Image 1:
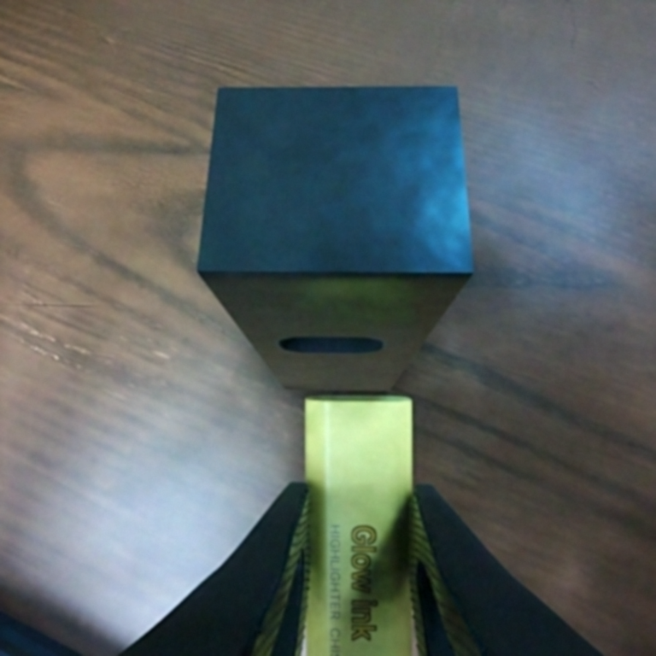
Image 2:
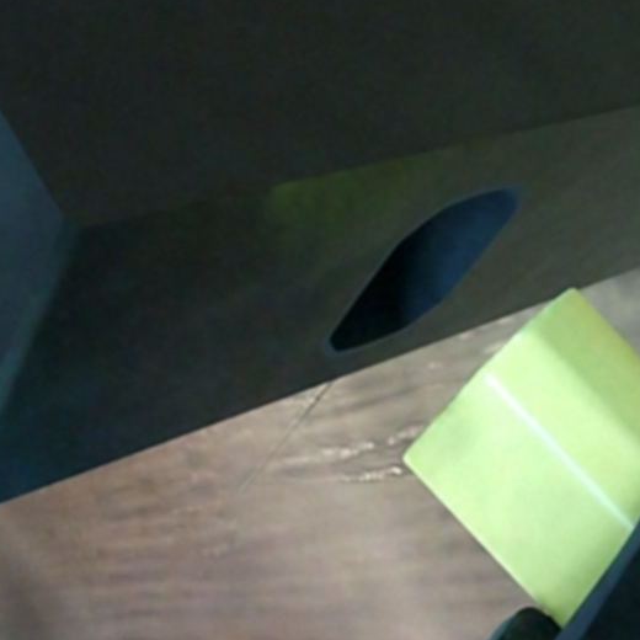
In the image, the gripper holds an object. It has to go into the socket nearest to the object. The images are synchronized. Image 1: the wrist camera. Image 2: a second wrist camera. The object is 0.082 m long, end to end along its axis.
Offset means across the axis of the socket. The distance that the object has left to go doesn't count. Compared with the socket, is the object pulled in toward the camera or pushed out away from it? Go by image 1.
Pulled in
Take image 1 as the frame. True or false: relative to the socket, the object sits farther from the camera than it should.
False
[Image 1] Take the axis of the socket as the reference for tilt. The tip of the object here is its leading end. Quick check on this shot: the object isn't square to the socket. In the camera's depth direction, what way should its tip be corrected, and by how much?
Away from the camera, 12.9°
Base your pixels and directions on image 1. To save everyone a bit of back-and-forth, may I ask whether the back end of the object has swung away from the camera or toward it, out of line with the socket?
Away
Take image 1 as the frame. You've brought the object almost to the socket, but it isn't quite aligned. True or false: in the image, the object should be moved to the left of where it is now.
True
